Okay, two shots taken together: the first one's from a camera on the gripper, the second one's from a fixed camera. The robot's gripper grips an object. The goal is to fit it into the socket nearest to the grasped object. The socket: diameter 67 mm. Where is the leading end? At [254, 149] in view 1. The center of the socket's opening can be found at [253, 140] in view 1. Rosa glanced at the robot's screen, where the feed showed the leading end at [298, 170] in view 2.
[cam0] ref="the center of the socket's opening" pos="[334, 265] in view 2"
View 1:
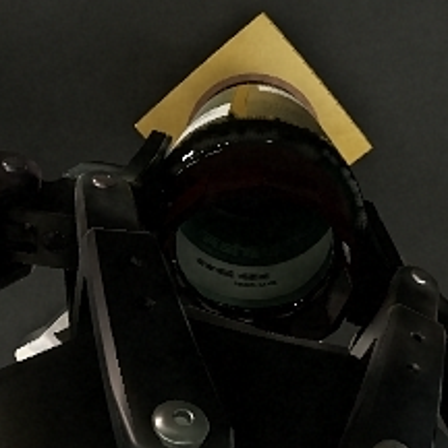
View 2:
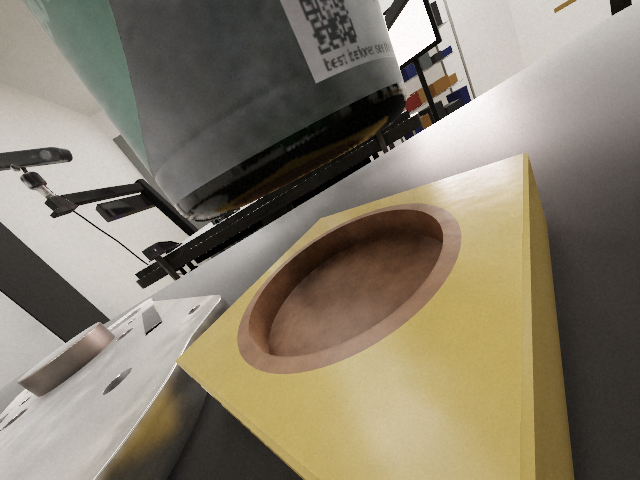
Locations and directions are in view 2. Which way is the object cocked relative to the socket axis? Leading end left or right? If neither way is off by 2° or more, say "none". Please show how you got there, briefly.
Leading end at [298, 170]
30 mm back along its center line: [239, 55]
If it were straight, that would be at [232, 60]
The difference has a component of 8.5 px right
At about 4.12 px/mm, that's 8.5 / 4.12 = 2.1 mm
Its rear end leans asin(2.1 / 30) = 4° that way, so its leading end points left
So: left
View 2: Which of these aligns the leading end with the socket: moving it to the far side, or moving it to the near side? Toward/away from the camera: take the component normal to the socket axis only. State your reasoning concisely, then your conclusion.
View 2: leading end at [298, 170], socket at [334, 265]
View 1: leading end at [254, 149], socket at [253, 140]
Let g be the gap along the axis, d the offset away from view 2's camera, and s the offset to the right in view 2
s ≈ 5.8 mm
In view 2 it looks 28.3 mm out along the axis: 0.91 g + 0.42 d - 0.02 s = 28.3
In view 1 it looks 0.9 mm across the axis (right is positive): -1.0 d - 0.05 s = 0.9
Solving: g = 31.8 mm, d = -1.2 mm
So: far side
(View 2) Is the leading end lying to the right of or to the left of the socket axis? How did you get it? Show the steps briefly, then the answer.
Leading end at [298, 170], socket at [334, 265]
Gap along the axis ≈ 31.8 mm
Pushed straight in, it lands at [350, 257]
Its miss has a component of 17.6 px right
Scale that way ≈ 3.05 px/mm
Offset = 17.6 / 3.05 = 5.8 mm
So: right
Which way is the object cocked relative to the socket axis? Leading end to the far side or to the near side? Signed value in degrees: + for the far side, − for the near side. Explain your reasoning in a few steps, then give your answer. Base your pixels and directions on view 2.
If it were straight, the object would be seen about 89° from end-on
It's seen about 87° from end-on
Its rear end leans 89 - 87 = 2° to the near side, so its leading end points to the far side
So: 2
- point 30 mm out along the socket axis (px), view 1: [251, 159]
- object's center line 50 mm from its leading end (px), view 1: [254, 186]
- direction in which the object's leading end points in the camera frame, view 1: [0.02, -0.27, 0.96]
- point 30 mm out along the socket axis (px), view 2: [284, 186]
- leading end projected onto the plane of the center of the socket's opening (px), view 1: [255, 130]
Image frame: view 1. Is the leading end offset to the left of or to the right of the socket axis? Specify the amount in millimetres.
right, 0.9 mm
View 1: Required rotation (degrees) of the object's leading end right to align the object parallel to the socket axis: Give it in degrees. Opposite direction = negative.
1
